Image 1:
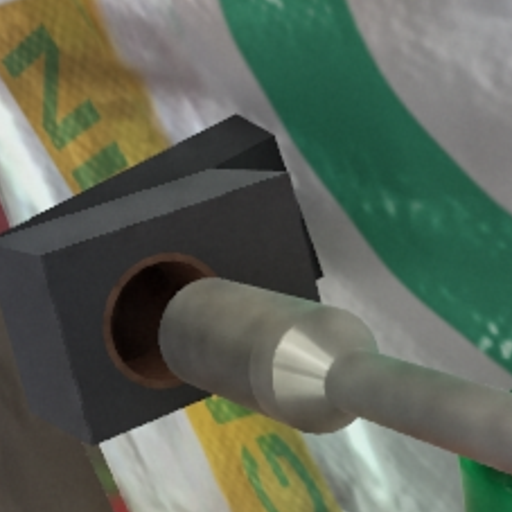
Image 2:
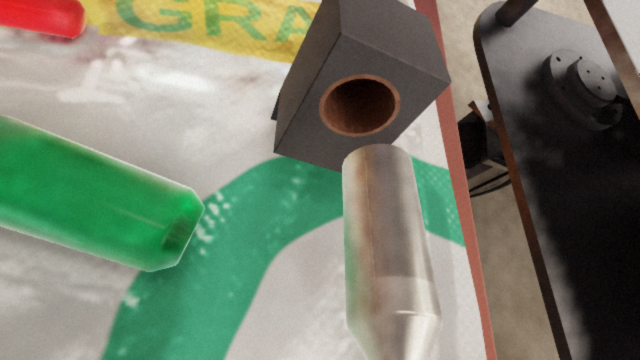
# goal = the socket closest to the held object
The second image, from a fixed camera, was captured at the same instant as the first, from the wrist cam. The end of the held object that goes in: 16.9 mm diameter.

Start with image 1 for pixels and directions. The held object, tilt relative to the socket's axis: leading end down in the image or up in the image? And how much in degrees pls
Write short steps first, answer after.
Leading end at (208, 331)
50 mm back along its center line: (380, 392)
If it were straight, that would be at (384, 382)
The difference has a component of 11.0 px down in the image
At about 8.35 px/mm, that's 11.0 / 8.35 = 1.3 mm
Its back end leans asin(1.3 / 50) = 1° that way, so its leading end points up in the image
Answer: Up, 1 deg
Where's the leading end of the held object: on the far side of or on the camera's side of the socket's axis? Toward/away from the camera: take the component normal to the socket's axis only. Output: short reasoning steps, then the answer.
Image 1: leading end at (208, 331), socket at (167, 320)
Image 2: leading end at (376, 166), socket at (359, 108)
Let g be the gap along the axis, d the offset away from image 1's camera, and s the offset downward in image 1
s ≈ -0.1 mm
In image 1 it looks 6.4 mm out along the axis: 0.42 g + 0.91 d = 6.4
In image 2 it looks 14.1 mm out along the axis: 0.68 g + 0.26 d - 0.69 s = 14.1
Solving: g = 21.8 mm, d = -3.0 mm
Answer: Camera's side
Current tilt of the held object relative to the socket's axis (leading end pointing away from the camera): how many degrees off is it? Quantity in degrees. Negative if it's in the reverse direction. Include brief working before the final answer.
Leading end at (208, 331)
50 mm back along its center line: (380, 392)
If it were straight, that would be at (384, 382)
The difference has a component of 1.1 px towards the camera
At about 6.81 px/mm, that's 1.1 / 6.81 = 0.2 mm
Its back end leans asin(0.2 / 50) = 0° that way
Answer: 0
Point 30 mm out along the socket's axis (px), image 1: (248, 343)
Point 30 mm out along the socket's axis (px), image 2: (367, 197)
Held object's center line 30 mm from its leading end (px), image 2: (390, 290)
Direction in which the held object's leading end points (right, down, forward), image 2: [0.01, -0.80, 0.60]
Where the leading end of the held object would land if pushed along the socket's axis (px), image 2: (368, 104)
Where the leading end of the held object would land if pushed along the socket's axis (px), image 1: (152, 315)
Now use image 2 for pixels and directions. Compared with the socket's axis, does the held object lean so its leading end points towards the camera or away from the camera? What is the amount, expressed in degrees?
Away, 1 deg
